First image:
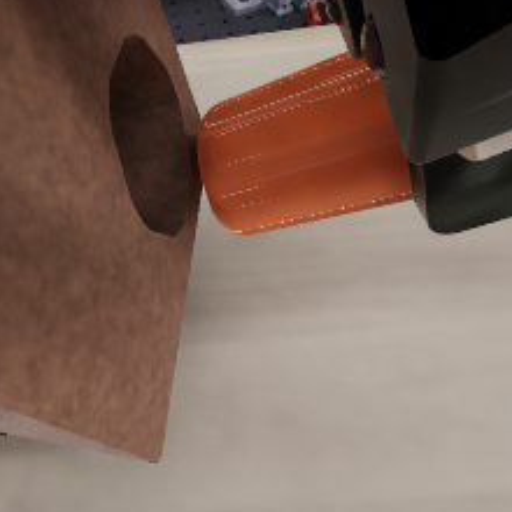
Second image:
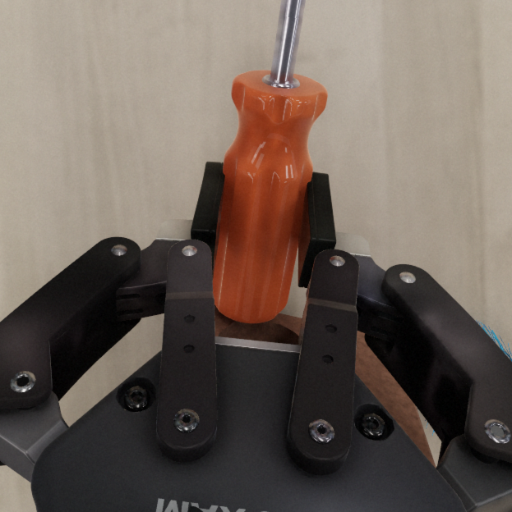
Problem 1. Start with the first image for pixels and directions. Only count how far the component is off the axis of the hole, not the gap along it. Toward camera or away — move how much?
18.8 mm toward the camera.

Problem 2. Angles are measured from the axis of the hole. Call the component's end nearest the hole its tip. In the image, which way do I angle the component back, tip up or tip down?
Tip up

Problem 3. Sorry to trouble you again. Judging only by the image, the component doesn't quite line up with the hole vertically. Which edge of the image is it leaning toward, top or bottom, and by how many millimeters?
Bottom, 8.8 mm
